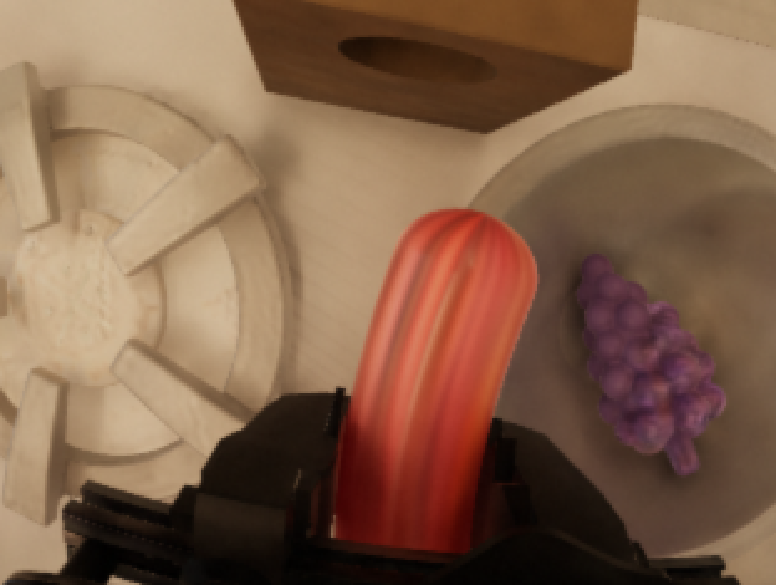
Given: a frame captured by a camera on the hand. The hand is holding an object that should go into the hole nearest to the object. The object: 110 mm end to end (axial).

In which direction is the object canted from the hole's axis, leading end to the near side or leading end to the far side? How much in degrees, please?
near side, 5°

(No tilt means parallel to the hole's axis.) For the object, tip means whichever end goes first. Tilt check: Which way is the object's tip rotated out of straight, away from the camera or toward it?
The tip is rotated 5° toward the camera.

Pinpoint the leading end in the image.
(468,208)

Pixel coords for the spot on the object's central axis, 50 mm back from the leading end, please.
(432,469)

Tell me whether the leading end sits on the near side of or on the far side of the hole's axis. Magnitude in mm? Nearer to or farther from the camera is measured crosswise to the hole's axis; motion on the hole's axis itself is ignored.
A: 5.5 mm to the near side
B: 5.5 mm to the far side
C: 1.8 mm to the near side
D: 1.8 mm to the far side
A

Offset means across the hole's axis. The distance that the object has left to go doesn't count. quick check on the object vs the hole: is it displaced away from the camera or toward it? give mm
toward the camera, 5.5 mm

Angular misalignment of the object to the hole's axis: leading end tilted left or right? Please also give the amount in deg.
left, 1°

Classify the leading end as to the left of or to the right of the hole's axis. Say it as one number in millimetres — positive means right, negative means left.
+13.6

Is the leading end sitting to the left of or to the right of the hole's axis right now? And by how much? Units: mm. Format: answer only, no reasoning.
right, 13.6 mm

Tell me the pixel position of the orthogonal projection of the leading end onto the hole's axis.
(393,198)

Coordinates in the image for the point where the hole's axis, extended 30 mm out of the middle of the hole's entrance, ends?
(390,218)

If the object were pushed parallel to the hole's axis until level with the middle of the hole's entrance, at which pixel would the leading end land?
(490,66)

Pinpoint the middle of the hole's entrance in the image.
(417,61)

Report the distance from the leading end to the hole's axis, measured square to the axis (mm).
14.7 mm
